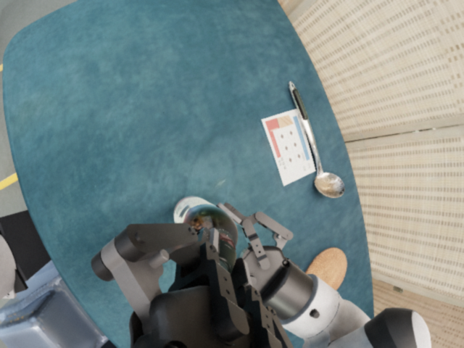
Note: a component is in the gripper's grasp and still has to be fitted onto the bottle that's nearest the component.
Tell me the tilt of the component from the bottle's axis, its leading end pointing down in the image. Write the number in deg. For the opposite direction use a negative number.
-20
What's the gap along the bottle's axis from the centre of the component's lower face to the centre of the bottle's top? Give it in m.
0.017 m
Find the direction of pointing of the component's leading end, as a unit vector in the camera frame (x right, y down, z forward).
[0.23, -0.34, 0.91]
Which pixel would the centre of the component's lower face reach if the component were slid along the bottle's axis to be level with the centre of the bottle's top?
[214, 246]
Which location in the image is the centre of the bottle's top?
[223, 250]
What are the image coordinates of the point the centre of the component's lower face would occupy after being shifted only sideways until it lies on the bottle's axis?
[228, 256]
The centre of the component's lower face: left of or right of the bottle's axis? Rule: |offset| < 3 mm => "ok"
Left
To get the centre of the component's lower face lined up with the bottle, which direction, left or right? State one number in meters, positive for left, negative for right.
-0.008
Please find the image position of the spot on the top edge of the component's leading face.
[217, 238]
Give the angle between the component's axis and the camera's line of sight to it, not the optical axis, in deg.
45°
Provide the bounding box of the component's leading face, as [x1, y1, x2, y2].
[202, 238, 236, 265]
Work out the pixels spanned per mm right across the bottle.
1.1
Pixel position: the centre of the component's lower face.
[219, 252]
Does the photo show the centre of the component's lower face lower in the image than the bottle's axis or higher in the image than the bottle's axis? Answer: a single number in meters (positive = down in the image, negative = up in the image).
-0.004
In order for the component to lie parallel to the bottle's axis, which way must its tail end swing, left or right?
Right
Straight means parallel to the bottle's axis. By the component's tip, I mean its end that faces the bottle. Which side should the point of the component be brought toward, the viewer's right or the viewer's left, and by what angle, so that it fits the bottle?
The viewer's left, 31°
